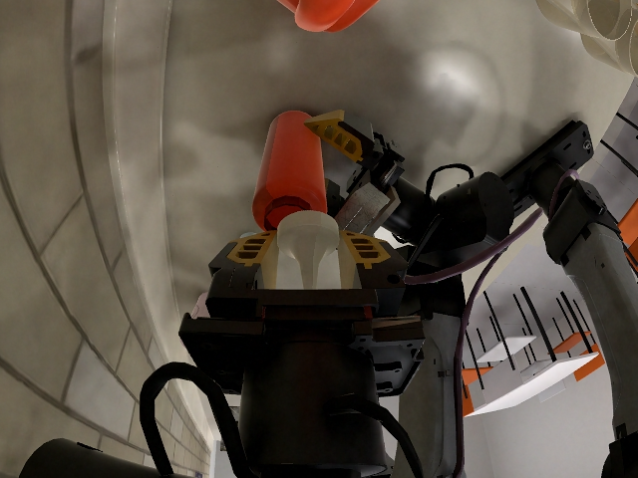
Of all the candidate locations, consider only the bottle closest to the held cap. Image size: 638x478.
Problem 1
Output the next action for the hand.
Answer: Swing the held cap's rear end 11 degrees to the near side, pivoting on its leading end. Shift the held cap 13 mm left. Then push it straight on.
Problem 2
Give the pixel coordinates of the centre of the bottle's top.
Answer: [288, 223]
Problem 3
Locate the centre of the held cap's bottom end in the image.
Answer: [307, 229]
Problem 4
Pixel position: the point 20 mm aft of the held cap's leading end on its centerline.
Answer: [308, 254]
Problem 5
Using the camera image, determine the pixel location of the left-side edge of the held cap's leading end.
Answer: [277, 229]
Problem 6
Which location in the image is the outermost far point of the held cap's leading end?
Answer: [306, 246]
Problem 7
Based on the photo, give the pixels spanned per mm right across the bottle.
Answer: 1.5
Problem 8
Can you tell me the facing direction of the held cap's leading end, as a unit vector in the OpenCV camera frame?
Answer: [-0.05, -0.82, 0.58]
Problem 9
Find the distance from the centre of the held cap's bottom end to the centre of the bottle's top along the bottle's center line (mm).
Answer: 5
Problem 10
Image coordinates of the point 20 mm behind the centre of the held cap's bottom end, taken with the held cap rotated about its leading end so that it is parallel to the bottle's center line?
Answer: [308, 250]
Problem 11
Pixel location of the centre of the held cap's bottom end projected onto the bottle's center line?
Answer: [288, 229]
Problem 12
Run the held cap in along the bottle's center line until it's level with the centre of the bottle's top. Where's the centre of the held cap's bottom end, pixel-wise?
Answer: [307, 223]
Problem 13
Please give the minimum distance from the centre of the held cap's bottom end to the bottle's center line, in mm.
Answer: 13
